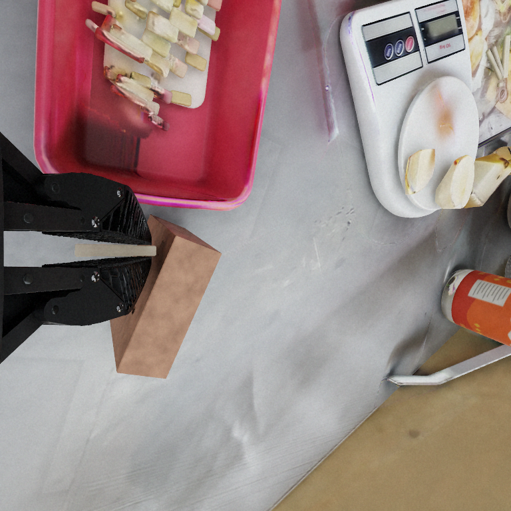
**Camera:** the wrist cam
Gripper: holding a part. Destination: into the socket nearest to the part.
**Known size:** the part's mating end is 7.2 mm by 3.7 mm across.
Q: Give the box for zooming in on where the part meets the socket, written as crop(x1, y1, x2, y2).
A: crop(100, 200, 200, 300)
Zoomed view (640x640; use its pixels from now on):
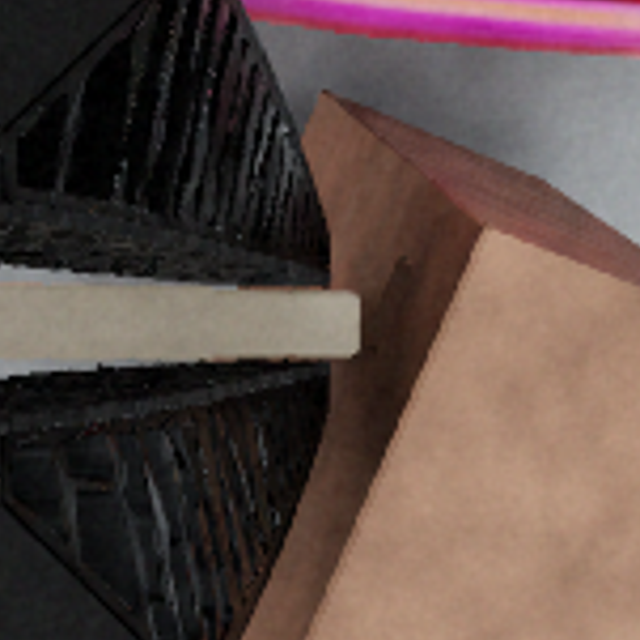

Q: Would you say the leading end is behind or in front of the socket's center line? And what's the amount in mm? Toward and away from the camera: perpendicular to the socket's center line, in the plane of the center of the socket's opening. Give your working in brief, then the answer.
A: Leading end at [356, 324], socket at [388, 303]
Gap along the axis ≈ 0.8 mm
Pushed straight in, it lands at [364, 326]
Its miss has a component of 14.1 px away from the viewer
Scale that way ≈ 2.64 px/mm
Offset = 14.1 / 2.64 = 5.3 mm
=> 5.3 mm behind
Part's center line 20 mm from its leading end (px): [149, 322]
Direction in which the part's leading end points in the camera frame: [0.84, 0.00, 0.55]
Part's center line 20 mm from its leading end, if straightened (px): [161, 255]
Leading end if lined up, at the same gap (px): [380, 300]
